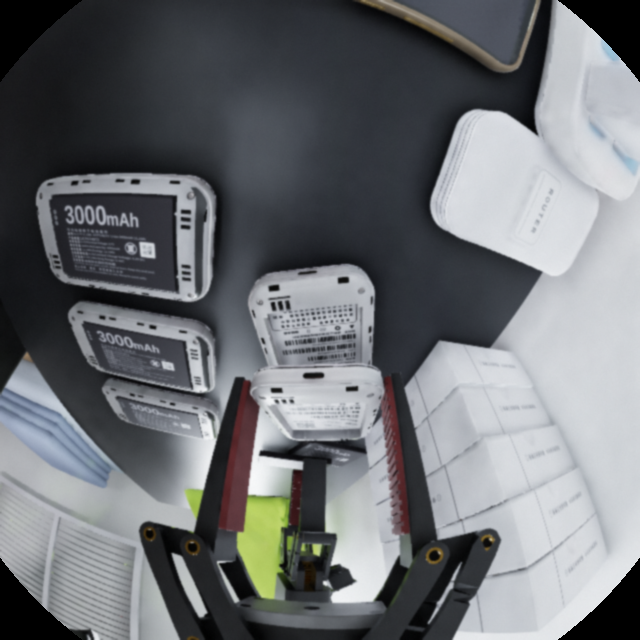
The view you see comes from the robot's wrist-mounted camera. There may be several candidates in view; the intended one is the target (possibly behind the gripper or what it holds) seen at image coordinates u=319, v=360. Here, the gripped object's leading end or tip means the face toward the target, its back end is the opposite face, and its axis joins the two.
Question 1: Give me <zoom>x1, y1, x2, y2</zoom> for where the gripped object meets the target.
<zoom>180, 220, 440, 480</zoom>
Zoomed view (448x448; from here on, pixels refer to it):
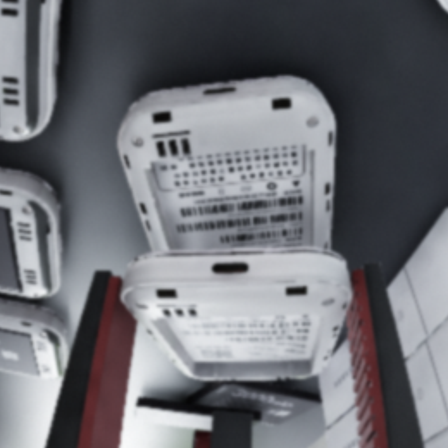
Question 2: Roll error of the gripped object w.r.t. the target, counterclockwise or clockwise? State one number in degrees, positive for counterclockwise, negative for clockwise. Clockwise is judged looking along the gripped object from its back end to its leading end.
-0.7
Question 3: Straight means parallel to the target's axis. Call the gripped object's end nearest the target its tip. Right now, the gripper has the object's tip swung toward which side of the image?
Right
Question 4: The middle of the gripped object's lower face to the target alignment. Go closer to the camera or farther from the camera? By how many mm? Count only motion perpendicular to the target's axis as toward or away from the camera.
closer, 23.4 mm
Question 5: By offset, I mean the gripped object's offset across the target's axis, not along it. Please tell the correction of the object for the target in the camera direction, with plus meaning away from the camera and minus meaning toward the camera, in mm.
-23.4 mm
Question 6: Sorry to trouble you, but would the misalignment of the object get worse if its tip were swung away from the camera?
No
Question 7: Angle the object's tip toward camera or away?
away
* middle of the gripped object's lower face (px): x=245, y=313
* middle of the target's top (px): x=240, y=242
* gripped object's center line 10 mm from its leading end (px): x=245, y=340
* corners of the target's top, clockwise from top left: x=117, y=125, x=328, y=101, x=320, y=314, x=185, y=327
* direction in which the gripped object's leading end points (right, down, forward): [0.00, -0.80, 0.60]
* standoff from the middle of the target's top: 13.6 mm
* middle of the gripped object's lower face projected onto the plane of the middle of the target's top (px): x=243, y=283
